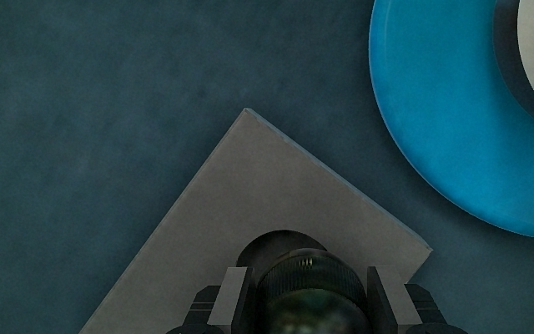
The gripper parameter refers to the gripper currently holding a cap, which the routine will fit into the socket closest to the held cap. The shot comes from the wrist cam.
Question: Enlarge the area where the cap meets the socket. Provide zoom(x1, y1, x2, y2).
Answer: zoom(150, 54, 430, 334)
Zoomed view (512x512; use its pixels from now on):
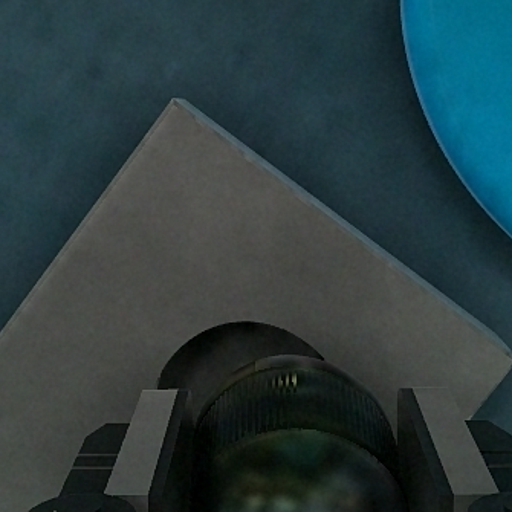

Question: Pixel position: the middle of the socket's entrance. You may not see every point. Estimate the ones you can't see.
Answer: (249, 425)

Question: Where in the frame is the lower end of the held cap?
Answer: (293, 446)

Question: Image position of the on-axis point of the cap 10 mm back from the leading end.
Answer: (294, 483)

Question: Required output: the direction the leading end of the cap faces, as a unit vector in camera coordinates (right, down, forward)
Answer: [0.05, -0.30, 0.95]

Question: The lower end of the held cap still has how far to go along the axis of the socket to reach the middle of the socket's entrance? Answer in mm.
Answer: 10 mm

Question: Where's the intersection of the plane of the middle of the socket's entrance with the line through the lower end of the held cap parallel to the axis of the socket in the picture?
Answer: (293, 426)

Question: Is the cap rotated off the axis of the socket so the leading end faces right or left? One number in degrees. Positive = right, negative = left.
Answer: -1

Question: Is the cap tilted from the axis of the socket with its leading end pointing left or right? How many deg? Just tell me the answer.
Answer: 1° left

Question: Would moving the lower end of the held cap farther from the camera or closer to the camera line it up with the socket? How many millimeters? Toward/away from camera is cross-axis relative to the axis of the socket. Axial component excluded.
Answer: 0 mm

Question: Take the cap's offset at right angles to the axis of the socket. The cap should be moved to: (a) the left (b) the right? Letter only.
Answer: a

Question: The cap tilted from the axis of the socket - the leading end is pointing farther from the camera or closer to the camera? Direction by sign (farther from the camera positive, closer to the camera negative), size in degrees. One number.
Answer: -12

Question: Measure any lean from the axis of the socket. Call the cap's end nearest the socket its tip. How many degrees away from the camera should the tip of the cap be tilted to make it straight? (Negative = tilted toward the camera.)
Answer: 12°
